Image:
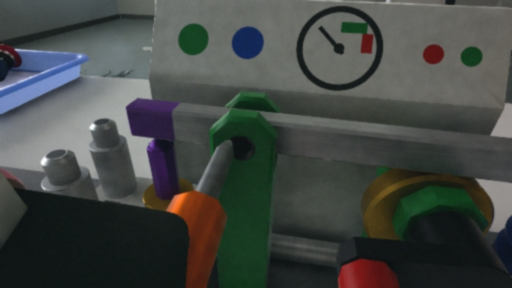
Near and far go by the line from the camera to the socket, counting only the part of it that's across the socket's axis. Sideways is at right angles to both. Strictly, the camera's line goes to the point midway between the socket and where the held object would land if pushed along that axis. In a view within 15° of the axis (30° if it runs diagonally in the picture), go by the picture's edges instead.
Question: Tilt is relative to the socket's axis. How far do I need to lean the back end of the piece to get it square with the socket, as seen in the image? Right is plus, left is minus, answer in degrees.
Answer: -2°
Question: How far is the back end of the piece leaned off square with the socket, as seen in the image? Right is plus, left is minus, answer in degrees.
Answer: 2°
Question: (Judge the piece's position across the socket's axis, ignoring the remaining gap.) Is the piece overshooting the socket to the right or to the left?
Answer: left
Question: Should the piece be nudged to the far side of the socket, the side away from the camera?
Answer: Yes
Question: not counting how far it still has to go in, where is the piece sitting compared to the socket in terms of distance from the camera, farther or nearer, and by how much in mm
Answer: nearer, 3.9 mm
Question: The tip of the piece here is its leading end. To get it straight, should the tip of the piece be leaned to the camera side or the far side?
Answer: Lean it 2° to the camera side.
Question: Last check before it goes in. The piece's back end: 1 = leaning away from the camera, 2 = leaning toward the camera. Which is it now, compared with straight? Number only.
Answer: 2
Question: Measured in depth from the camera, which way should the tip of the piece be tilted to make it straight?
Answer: Toward the camera
